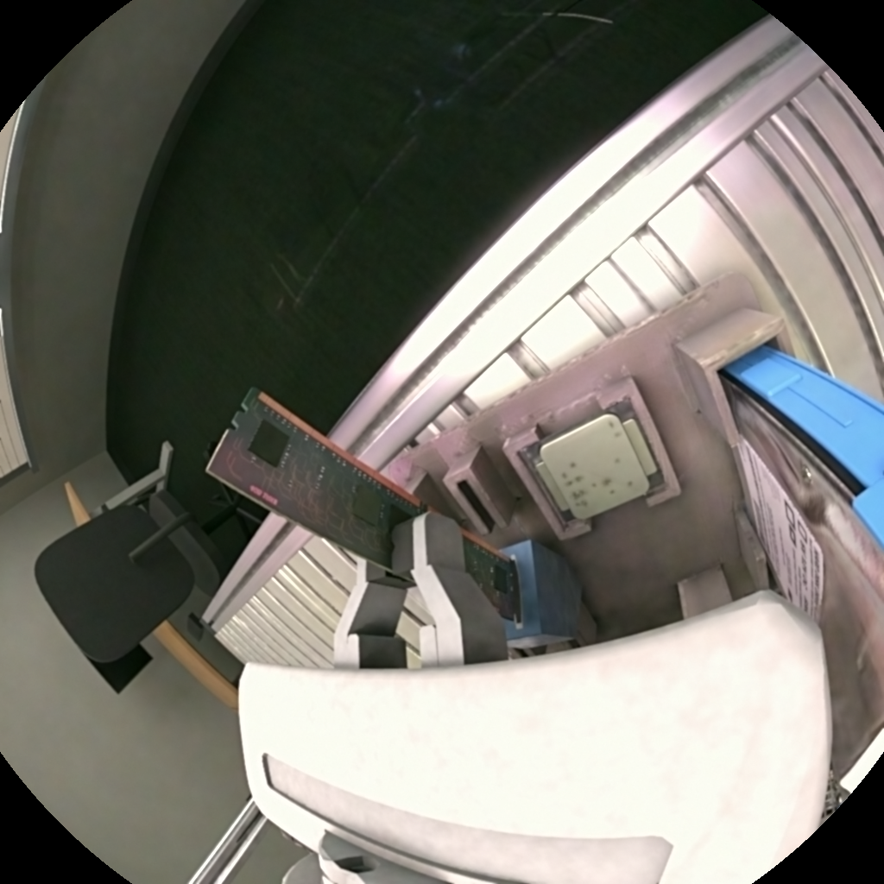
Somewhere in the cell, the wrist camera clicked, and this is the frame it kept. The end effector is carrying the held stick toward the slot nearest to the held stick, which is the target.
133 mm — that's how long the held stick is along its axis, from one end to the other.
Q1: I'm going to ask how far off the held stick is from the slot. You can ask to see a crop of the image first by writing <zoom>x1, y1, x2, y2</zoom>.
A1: <zoom>270, 430, 560, 720</zoom>
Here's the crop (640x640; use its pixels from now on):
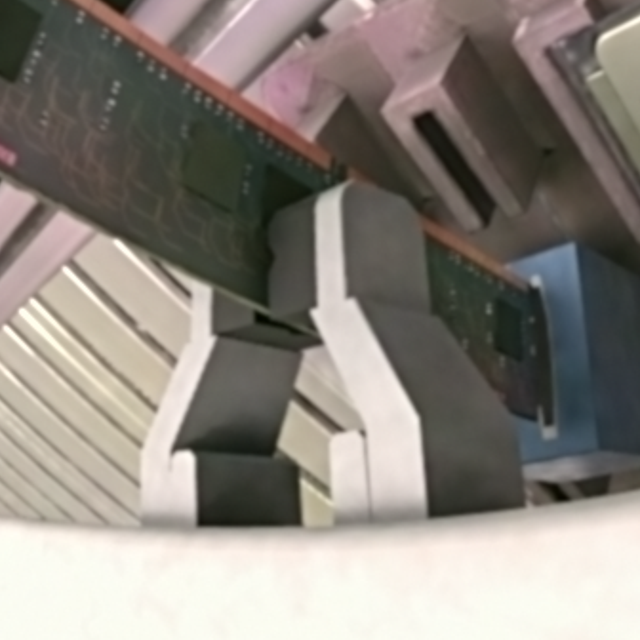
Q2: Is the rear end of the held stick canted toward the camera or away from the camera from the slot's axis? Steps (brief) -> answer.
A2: If it were straight, the held stick would be seen about 33° from end-on
It's seen about 36° from end-on
Its rear end leans 36 - 33 = 3° away from the camera, so its leading end points toward the camera
=> Away
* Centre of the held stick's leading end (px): (534, 352)
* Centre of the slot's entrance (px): (542, 354)
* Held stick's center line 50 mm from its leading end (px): (375, 270)
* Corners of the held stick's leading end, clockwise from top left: (529, 286), (534, 285), (539, 421), (534, 422)
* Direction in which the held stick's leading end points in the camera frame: [0.65, 0.54, 0.54]
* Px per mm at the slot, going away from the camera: 4.0
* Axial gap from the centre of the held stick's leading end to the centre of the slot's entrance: 3.3 mm
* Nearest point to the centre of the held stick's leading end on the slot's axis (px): (534, 352)
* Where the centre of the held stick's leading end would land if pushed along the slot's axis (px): (542, 354)
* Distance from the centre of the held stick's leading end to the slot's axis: 0.1 mm
